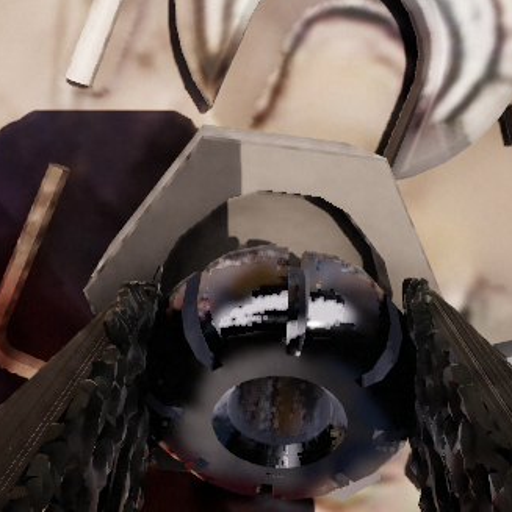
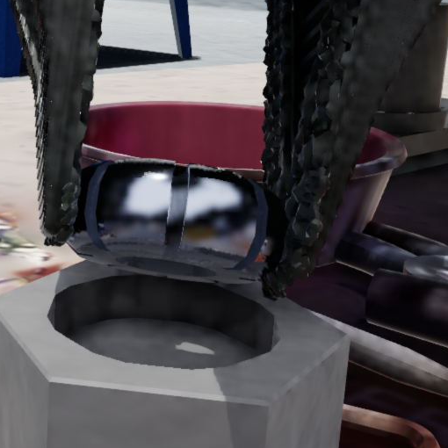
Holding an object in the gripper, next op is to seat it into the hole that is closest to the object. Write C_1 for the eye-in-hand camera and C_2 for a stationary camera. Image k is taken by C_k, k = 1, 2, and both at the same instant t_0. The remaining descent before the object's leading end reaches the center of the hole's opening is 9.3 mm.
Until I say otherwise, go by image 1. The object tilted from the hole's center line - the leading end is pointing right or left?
Right

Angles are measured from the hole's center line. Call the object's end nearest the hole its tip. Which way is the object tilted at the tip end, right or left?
Right

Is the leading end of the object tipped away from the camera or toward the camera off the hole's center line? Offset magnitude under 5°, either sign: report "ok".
Toward
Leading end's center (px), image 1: [280, 332]
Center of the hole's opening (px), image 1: [274, 310]
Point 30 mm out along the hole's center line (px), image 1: [301, 396]
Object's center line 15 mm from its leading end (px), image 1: [279, 420]
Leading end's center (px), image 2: [165, 266]
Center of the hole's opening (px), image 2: [161, 316]
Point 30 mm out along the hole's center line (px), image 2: [172, 152]
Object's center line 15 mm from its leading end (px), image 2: [175, 184]
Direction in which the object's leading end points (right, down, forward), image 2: [-0.16, 0.96, -0.25]
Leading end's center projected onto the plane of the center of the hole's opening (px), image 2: [162, 316]
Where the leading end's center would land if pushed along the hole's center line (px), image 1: [274, 311]
